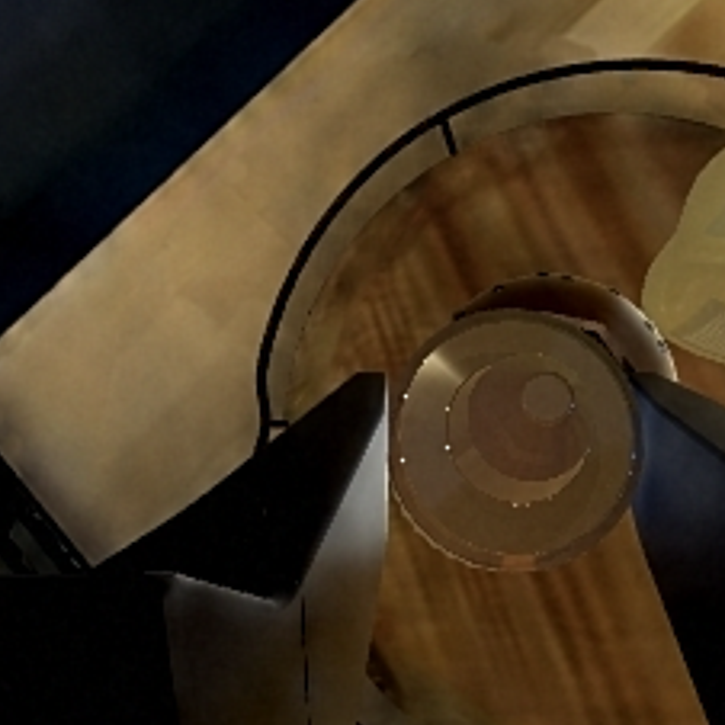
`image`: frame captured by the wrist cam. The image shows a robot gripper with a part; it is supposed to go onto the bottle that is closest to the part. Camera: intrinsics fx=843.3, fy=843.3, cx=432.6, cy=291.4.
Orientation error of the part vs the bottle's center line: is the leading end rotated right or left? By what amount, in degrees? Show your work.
Leading end at (500, 449)
30 mm back along its center line: (533, 413)
If it were straight, that would be at (492, 457)
The difference has a component of 41.0 px right
At about 10.26 px/mm, that's 41.0 / 10.26 = 4.0 mm
Its upper end leans asin(4.0 / 30) = 8° that way, so its leading end points left
Final answer: left, 8 degrees
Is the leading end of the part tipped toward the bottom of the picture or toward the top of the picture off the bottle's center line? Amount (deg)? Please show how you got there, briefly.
Leading end at (500, 449)
30 mm back along its center line: (533, 413)
If it were straight, that would be at (492, 457)
The difference has a component of 43.5 px toward the top of the picture
At about 10.37 px/mm, that's 43.5 / 10.37 = 4.2 mm
Its upper end leans asin(4.2 / 30) = 8° that way, so its leading end points toward the bottom of the picture
Final answer: down, 8 degrees
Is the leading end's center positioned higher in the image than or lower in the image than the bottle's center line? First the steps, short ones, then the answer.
Leading end at (500, 449), bottle at (557, 390)
Gap along the axis ≈ 18.9 mm
Pushed straight on, it lands at (503, 446)
Its miss has a component of 56.4 px toward the bottom of the picture
Scale that way ≈ 6.54 px/mm
Offset = 56.4 / 6.54 = 8.6 mm
Final answer: lower
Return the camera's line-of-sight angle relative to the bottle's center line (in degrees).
3 degrees
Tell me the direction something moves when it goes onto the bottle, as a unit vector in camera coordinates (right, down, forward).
[0.10, 0.16, 0.98]
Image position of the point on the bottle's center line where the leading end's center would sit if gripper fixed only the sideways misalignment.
(563, 383)
